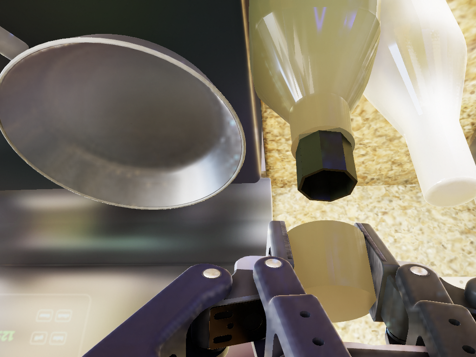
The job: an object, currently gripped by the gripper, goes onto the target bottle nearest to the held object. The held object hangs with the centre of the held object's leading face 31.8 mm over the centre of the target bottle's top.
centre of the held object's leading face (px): (322, 242)
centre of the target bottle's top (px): (327, 185)
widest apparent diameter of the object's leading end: 84 px
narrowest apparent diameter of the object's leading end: 43 px
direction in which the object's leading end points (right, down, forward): [0.04, -0.76, 0.65]
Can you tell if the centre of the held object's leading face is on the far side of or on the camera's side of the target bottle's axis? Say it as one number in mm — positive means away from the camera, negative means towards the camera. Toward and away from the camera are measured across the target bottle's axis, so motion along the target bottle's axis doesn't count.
-7.2
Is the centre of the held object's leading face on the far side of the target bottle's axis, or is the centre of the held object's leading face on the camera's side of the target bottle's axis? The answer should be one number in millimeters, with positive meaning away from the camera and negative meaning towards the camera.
-7.2
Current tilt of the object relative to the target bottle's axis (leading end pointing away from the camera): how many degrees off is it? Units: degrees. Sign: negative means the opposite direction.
4
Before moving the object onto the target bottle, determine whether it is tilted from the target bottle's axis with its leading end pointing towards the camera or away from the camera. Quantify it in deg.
away, 4°
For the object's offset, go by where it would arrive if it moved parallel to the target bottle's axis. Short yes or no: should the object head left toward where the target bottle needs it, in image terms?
No
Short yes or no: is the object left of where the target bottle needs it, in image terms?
Yes
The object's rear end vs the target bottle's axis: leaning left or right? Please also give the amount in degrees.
right, 1°
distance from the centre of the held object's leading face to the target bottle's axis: 8.4 mm
